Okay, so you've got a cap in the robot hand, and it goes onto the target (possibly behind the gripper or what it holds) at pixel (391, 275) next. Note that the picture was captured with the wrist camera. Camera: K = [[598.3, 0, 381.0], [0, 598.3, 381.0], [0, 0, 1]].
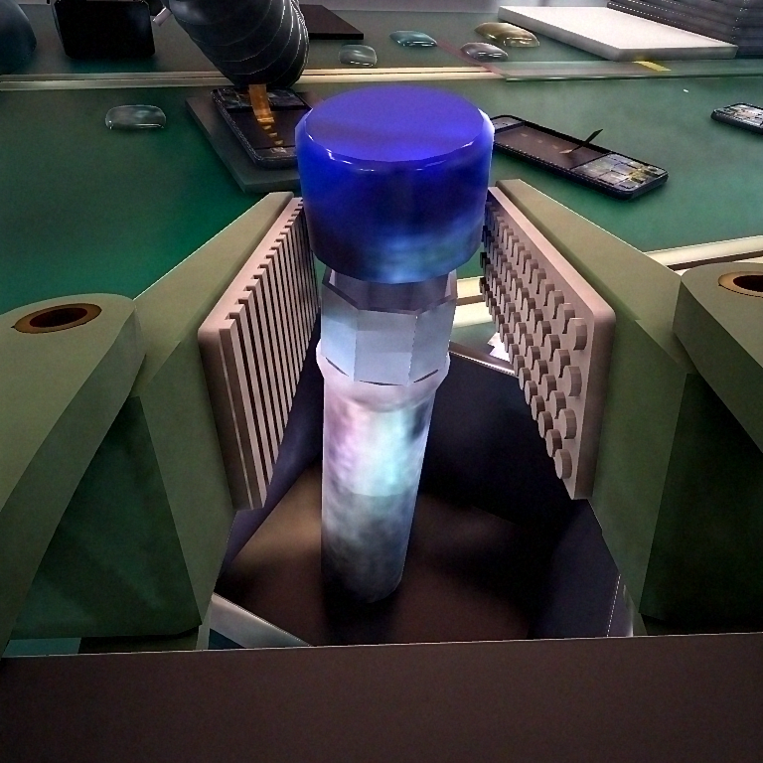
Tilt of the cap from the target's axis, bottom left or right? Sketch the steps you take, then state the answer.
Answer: Bottom at (394, 230)
20 mm back along its center line: (394, 129)
If it were straight, that would be at (405, 124)
The difference has a component of 10.5 px left
At about 5.76 px/mm, that's 10.5 / 5.76 = 1.8 mm
Its tail end leans asin(1.8 / 20) = 5° that way, so its bottom points right
Final answer: right
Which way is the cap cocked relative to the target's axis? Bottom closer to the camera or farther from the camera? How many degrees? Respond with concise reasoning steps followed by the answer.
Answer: If it were straight, the cap would be seen about 64° from end-on
It's seen about 58° from end-on
Its tail end leans 64 - 58 = 6° closer to the camera, so its bottom points farther from the camera
Final answer: 6 degrees farther
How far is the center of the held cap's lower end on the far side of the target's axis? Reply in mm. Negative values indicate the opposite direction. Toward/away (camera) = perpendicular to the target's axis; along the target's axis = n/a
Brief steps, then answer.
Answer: Bottom at (394, 230), target at (391, 275)
Gap along the axis ≈ 8.9 mm
Pushed straight on, it lands at (390, 269)
Its miss has a component of 5.6 px farther from the camera
Scale that way ≈ 2.5 px/mm
Offset = 5.6 / 2.5 = 2.2 mm
Final answer: 2.2
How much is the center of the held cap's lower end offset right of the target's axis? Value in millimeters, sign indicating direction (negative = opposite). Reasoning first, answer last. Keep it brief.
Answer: Bottom at (394, 230), target at (391, 275)
Gap along the axis ≈ 8.9 mm
Pushed straight on, it lands at (390, 269)
Its miss has a component of 1.3 px left
Scale that way ≈ 4.89 px/mm
Offset = 1.3 / 4.89 = 0.3 mm
Final answer: -0.3
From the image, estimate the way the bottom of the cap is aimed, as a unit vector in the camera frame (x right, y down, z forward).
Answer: [0.02, 0.69, 0.73]
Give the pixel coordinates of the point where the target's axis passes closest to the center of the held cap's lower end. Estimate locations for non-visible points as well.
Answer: (395, 235)
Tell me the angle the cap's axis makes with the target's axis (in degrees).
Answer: 8
